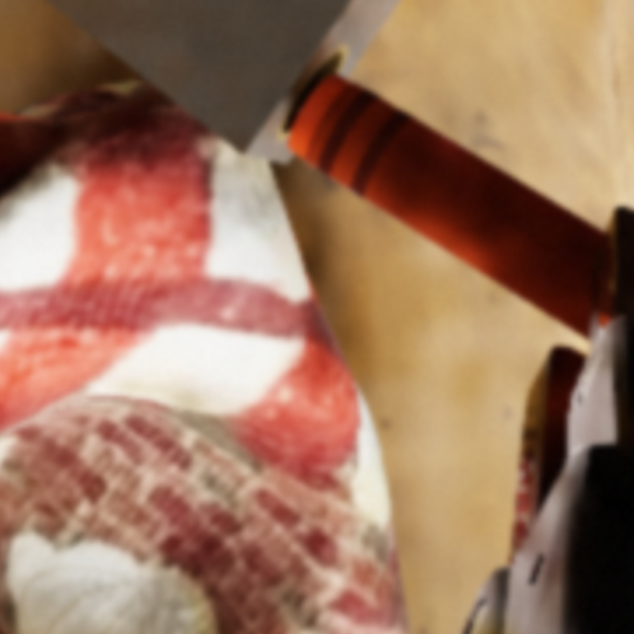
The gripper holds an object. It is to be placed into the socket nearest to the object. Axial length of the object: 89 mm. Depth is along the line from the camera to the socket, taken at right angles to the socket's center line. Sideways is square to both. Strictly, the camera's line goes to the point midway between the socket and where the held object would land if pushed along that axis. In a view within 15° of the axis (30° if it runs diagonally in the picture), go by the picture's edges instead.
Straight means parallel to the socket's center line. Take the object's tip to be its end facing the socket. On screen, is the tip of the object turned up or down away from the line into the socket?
down
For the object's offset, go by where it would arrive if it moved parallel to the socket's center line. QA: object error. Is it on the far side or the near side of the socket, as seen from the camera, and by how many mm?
Near side, 5.2 mm
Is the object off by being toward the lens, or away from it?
Toward the lens, 5.2 mm.
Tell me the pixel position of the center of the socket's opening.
(313, 92)
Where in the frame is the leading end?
(310, 109)
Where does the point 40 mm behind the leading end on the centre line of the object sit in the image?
(574, 272)
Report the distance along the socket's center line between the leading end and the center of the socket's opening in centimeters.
0.29 cm
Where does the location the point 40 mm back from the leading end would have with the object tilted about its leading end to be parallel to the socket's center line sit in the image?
(559, 298)
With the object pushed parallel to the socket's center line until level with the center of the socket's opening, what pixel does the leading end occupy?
(293, 96)
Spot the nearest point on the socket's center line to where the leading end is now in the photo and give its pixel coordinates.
(329, 105)
